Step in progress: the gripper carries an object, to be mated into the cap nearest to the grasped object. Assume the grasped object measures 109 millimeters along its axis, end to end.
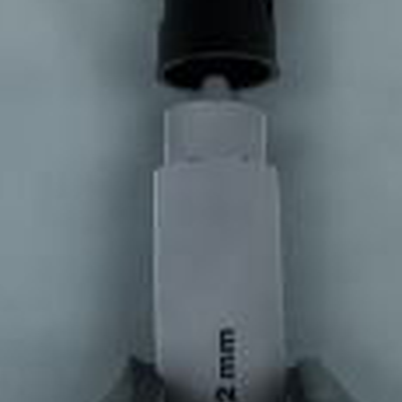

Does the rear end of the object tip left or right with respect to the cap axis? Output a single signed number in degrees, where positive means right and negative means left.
0

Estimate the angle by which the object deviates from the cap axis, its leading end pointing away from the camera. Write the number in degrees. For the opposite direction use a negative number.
0

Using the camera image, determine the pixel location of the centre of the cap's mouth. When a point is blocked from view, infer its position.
(217, 74)

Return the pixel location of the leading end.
(214, 75)

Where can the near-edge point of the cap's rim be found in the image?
(217, 56)

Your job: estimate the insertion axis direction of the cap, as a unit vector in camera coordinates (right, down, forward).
[-0.02, -0.96, 0.29]

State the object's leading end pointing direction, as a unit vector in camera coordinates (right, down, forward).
[-0.02, -0.96, 0.29]

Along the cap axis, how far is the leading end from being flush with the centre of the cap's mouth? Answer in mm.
1 mm

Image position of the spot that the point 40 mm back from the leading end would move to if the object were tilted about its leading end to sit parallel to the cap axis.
(224, 392)

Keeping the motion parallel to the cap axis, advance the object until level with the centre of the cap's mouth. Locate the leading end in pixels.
(214, 70)

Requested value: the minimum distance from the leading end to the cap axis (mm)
2 mm
